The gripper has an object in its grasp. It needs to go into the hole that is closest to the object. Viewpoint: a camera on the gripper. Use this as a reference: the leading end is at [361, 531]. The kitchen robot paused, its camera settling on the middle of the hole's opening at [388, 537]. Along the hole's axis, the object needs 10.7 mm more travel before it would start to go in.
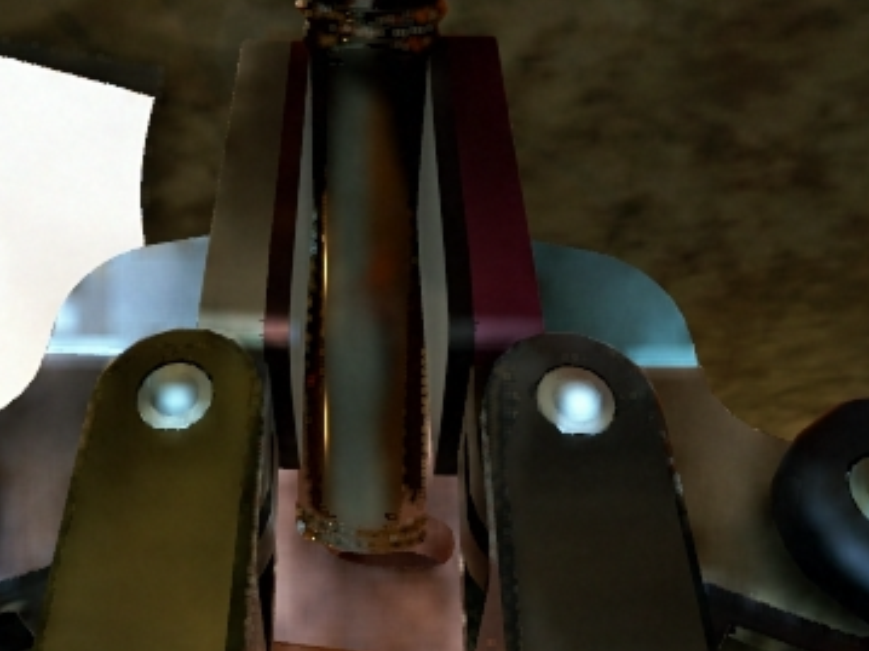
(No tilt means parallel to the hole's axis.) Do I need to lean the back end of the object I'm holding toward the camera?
Yes.

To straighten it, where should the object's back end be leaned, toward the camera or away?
It should be leaned toward the camera.

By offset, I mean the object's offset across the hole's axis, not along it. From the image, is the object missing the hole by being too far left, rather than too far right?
Yes

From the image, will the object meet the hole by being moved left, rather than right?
No

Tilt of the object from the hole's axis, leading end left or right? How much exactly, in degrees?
Left, 1°

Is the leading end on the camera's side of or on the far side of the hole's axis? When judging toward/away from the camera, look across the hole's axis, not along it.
Camera's side
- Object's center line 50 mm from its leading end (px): [364, 332]
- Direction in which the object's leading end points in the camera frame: [0.01, 0.79, 0.61]
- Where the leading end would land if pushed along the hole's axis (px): [362, 551]
